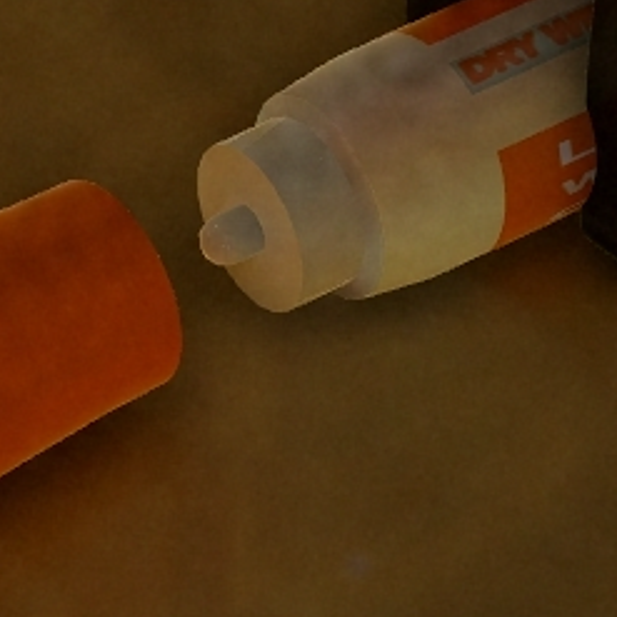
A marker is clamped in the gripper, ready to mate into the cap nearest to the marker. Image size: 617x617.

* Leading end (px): [204, 249]
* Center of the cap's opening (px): [114, 283]
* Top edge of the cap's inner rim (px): [70, 191]
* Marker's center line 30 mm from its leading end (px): [543, 95]
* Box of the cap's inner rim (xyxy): [54, 190, 174, 375]
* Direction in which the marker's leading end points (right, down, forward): [-0.81, 0.39, -0.44]
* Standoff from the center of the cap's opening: 8.3 mm
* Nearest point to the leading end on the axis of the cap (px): [209, 237]
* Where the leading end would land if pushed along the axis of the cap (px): [108, 295]
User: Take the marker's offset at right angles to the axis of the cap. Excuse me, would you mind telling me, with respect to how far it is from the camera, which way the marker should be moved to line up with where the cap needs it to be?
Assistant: Nearer the camera
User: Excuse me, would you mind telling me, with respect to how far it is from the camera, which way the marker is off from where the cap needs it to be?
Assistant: Too far from the camera
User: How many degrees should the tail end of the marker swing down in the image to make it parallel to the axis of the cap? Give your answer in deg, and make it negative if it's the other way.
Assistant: -1
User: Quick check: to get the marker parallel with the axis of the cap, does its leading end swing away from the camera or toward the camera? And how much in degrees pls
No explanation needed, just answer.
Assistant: Toward, 2°
